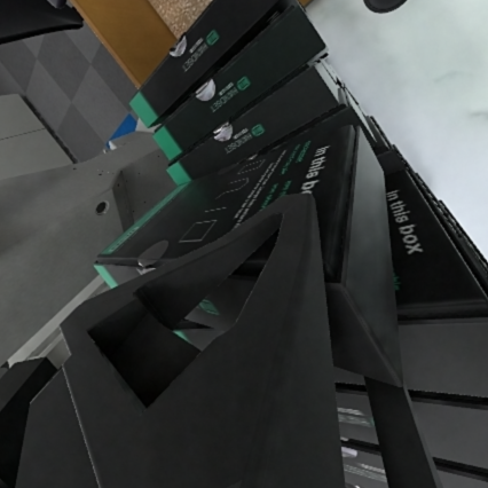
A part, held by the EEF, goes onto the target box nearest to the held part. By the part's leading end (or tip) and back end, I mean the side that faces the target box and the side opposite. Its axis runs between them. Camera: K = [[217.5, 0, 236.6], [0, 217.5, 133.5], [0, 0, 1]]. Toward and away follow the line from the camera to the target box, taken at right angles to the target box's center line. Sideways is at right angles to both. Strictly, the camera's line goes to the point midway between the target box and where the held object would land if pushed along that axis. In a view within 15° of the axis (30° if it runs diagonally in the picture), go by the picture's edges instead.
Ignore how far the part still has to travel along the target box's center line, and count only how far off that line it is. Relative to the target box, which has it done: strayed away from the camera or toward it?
toward
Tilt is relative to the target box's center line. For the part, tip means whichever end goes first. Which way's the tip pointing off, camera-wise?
Toward the camera.
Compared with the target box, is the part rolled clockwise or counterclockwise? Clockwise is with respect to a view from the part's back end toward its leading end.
Clockwise
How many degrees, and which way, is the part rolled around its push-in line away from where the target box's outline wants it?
6° clockwise.
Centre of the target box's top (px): (261, 175)
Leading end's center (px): (252, 179)
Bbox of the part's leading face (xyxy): [183, 125, 377, 209]
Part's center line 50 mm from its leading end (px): (224, 217)
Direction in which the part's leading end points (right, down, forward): [0.47, -0.41, 0.78]
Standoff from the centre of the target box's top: 16 mm
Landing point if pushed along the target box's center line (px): (257, 171)
